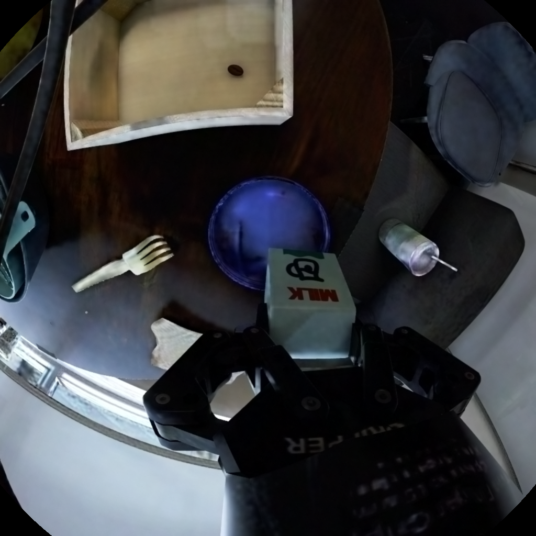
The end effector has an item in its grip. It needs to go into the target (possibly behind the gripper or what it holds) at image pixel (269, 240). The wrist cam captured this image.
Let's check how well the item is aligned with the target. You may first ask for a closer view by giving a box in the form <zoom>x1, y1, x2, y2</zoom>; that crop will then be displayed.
<zoom>190, 90, 520, 420</zoom>
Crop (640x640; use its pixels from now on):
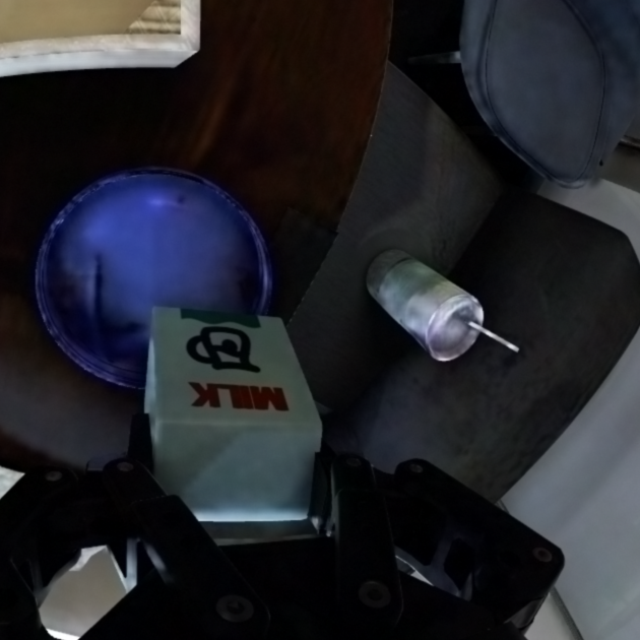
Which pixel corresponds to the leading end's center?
(209, 359)
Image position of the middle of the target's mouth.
(154, 291)
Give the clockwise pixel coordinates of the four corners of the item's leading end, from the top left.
(153, 304), (284, 316), (254, 404), (142, 398)
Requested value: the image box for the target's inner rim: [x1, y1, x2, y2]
[39, 174, 268, 386]
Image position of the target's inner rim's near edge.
(129, 176)
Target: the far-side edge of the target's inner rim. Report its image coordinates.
(175, 385)
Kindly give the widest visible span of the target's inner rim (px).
229 px
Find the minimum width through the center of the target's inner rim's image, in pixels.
211 px
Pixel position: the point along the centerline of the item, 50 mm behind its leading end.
(222, 458)
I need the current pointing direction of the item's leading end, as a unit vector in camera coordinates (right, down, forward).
[0.00, -0.64, 0.77]
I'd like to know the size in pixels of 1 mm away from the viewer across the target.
2.3
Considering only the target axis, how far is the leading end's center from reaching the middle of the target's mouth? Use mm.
7.3 mm
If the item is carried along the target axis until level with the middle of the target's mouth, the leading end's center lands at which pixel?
(207, 350)
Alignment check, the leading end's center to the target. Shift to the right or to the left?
Left
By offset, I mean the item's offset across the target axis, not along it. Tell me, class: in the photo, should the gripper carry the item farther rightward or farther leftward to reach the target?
It should carry it farther leftward.
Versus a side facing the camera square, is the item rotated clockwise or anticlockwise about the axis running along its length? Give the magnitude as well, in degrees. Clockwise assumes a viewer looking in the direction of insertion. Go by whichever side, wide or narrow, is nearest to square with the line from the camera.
Clockwise, 16.2 degrees
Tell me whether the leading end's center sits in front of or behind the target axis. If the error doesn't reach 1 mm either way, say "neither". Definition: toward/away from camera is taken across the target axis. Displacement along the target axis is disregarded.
Behind
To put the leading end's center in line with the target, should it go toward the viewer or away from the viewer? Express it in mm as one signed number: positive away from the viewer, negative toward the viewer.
-31.6
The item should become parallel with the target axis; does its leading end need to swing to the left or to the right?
Left
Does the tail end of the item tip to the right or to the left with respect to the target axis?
Left
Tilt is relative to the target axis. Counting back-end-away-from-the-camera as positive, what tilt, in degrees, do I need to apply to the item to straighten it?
-8.5 degrees
